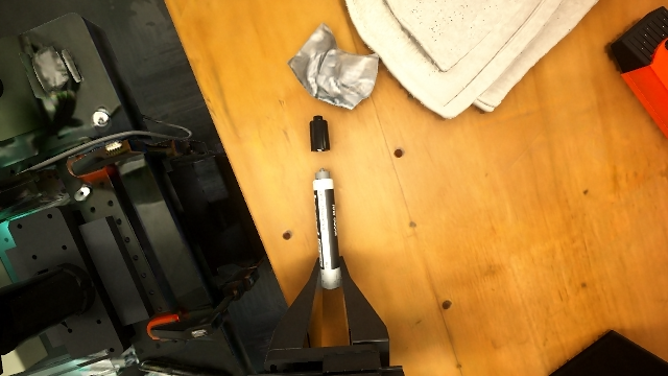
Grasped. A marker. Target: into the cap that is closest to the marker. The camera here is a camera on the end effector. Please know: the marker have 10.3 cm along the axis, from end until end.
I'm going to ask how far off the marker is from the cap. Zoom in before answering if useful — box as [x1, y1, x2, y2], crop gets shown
[250, 130, 360, 240]
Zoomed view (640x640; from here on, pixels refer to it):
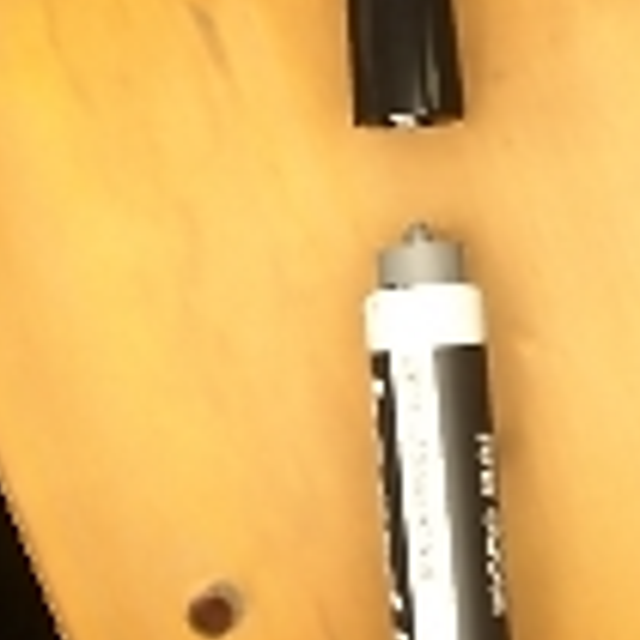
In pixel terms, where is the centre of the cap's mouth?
(410, 123)
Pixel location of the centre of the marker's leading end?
(417, 221)
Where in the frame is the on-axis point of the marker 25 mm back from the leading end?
(431, 384)
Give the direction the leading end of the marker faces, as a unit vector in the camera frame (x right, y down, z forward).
[-0.09, -1.00, 0.04]
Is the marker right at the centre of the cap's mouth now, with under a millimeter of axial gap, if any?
no
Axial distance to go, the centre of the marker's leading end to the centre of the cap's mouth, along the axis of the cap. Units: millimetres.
14.9 mm
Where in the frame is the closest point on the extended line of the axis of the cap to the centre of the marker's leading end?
(419, 221)
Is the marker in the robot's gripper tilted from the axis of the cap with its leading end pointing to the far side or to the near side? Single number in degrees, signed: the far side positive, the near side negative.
8
